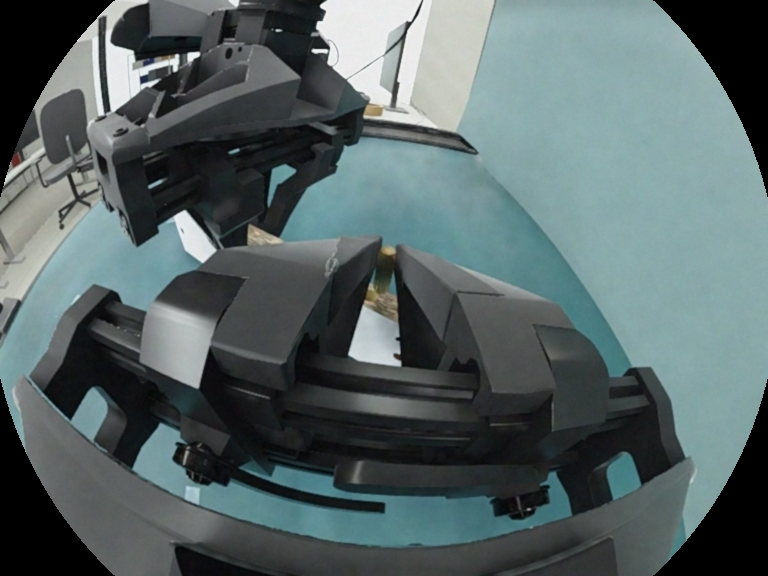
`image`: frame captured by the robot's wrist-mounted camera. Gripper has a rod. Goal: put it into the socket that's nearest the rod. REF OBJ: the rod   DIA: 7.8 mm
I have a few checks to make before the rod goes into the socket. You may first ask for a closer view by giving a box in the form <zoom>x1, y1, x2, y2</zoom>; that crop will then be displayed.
<zoom>330, 220, 430, 320</zoom>
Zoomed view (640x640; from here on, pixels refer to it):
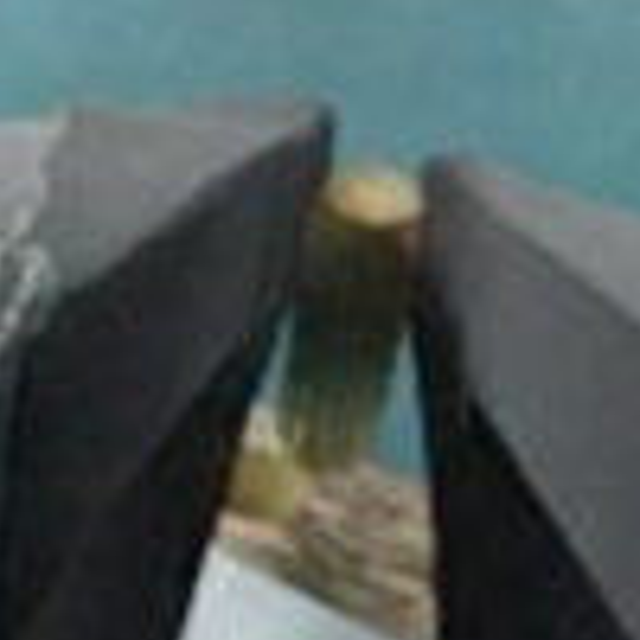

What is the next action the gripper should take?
Move the rod 4.6 mm left and 1.7 mm farther from the camera. Then guide it straight in.

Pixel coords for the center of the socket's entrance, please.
(252, 483)

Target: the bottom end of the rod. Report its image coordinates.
(322, 450)

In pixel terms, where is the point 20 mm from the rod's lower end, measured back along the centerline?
(364, 246)

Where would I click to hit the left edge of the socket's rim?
(201, 473)

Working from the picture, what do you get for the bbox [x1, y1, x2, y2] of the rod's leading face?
[274, 415, 370, 487]

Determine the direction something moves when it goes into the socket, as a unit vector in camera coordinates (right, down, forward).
[-0.16, 0.68, 0.71]

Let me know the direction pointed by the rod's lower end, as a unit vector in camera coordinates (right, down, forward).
[-0.15, 0.68, 0.72]

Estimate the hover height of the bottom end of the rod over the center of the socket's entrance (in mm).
6.9 mm

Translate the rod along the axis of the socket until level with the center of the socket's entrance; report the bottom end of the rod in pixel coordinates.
(308, 511)
